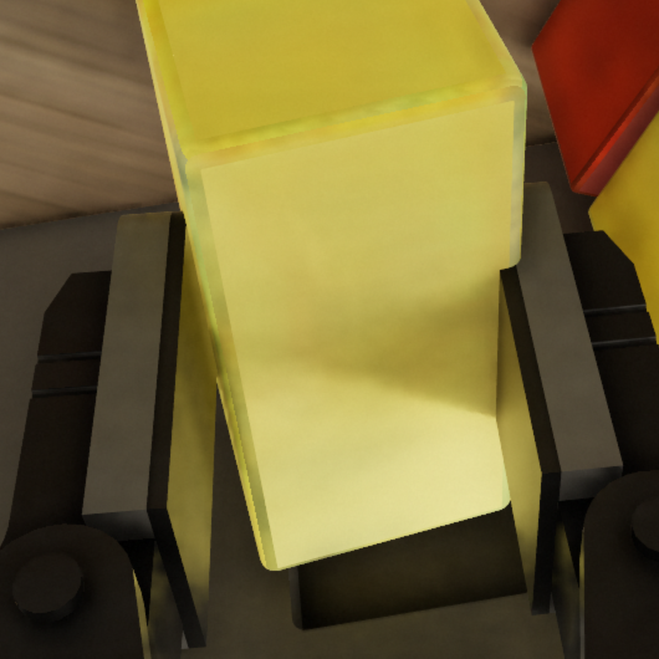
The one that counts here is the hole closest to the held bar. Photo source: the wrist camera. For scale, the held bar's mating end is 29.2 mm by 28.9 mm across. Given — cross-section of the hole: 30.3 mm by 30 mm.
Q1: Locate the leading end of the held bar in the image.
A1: (359, 445)
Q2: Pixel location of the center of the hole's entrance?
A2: (400, 502)
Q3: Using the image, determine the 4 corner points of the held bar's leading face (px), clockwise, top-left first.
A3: (217, 385), (439, 331), (514, 511), (265, 580)
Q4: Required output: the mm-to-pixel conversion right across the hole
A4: 7.7
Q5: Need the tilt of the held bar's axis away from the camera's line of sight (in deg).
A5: 37°
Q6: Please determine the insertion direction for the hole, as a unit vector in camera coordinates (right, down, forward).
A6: [0.07, 0.61, 0.79]
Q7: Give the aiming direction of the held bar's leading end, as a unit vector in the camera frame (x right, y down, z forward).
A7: [0.02, 0.70, 0.71]
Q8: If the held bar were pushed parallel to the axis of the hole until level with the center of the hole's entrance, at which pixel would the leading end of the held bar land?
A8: (374, 508)
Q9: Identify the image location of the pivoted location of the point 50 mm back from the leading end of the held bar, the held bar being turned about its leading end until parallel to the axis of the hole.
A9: (293, 165)
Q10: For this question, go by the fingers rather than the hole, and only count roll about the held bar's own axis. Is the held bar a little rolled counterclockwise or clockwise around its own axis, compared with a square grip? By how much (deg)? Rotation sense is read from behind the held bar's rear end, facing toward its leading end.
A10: counterclockwise, 12°
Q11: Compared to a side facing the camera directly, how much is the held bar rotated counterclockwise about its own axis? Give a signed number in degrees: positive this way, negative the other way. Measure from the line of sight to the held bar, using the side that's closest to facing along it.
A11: 10
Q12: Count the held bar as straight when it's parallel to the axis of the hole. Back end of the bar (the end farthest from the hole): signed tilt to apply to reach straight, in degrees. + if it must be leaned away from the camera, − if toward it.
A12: -6°
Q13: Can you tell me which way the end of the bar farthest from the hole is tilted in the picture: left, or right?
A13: Right
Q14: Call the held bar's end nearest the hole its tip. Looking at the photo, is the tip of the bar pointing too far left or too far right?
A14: It's pointing too far left.
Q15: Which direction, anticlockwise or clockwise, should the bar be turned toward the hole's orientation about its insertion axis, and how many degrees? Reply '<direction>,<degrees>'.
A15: clockwise,9
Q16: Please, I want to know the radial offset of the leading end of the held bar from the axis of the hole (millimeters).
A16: 3.4 mm
